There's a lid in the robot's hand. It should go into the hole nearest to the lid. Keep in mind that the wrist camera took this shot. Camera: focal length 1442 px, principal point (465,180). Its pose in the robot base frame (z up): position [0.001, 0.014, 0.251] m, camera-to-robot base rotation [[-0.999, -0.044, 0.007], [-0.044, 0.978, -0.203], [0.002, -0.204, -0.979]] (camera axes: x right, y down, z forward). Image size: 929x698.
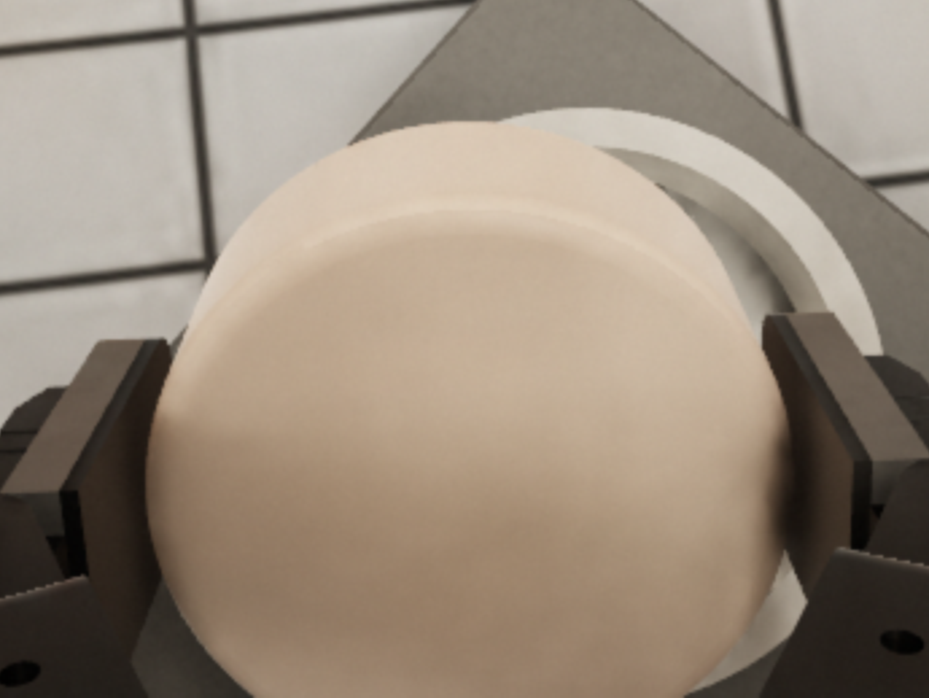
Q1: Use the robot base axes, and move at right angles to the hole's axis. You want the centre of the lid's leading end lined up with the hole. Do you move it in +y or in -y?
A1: -y
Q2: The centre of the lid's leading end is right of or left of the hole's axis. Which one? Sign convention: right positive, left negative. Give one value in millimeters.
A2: -16.2
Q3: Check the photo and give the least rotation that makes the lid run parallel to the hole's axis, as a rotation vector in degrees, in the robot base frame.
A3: [31, 2, 0]
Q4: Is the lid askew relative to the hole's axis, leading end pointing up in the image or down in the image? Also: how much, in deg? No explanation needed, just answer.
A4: up, 31 deg
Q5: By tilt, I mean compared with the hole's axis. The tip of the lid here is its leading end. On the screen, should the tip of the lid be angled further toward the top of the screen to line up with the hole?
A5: No
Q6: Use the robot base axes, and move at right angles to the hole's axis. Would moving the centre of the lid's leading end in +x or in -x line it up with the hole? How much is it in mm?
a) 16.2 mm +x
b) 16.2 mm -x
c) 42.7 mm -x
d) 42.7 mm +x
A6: b
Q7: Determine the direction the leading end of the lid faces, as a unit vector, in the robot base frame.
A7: [0.03, -0.51, -0.86]
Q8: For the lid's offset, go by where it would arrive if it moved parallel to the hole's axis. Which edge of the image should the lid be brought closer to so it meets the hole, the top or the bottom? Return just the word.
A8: top
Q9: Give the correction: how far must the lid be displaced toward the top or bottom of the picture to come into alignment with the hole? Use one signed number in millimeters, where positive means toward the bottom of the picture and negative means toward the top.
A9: -0.7 mm
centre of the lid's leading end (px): (468,388)
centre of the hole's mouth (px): (592,395)
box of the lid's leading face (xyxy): [188, 120, 748, 625]
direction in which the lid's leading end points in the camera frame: [-0.01, -0.33, 0.94]
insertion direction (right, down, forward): [0.00, 0.20, 0.98]
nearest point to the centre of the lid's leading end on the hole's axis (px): (611,382)
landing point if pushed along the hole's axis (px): (467,400)
